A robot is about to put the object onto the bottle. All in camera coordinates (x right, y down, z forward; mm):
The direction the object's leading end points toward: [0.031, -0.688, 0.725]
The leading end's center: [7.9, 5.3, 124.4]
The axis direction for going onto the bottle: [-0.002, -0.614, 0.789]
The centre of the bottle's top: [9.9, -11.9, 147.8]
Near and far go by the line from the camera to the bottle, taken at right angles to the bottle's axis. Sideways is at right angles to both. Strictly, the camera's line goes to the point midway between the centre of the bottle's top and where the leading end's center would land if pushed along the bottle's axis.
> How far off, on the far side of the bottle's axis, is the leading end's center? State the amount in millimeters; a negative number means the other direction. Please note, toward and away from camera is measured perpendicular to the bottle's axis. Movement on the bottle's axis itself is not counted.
-1.0
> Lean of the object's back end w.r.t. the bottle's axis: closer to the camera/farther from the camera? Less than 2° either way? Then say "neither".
farther
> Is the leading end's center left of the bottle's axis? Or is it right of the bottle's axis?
left
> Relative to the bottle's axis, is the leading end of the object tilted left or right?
right
